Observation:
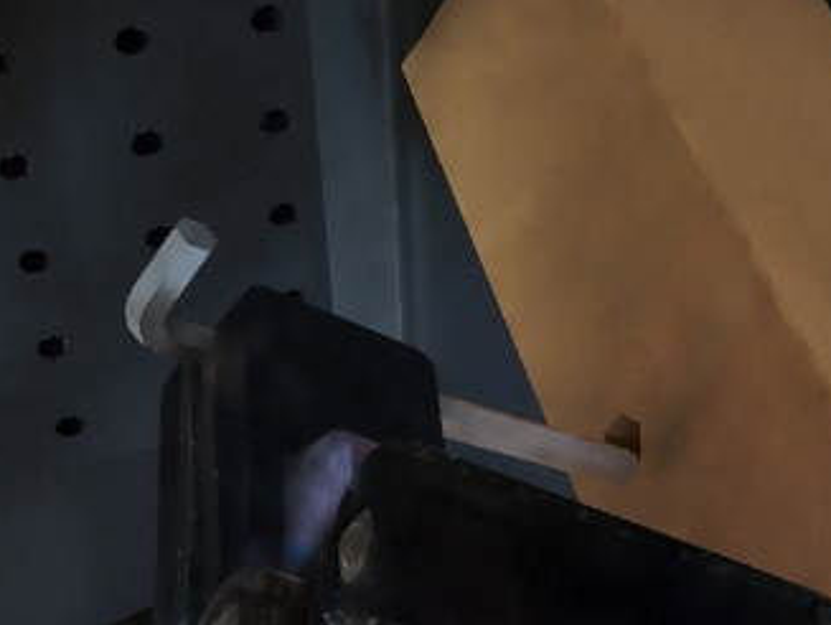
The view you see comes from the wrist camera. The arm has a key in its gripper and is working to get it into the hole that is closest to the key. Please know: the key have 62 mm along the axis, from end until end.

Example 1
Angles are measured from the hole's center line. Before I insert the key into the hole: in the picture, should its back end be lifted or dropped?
Dropped
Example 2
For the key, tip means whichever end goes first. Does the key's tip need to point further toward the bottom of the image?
No
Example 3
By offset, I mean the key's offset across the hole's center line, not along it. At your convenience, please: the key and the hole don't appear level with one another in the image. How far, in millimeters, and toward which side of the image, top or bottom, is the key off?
Toward the bottom, 2 mm
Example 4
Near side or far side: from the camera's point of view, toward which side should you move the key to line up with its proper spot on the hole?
Far side
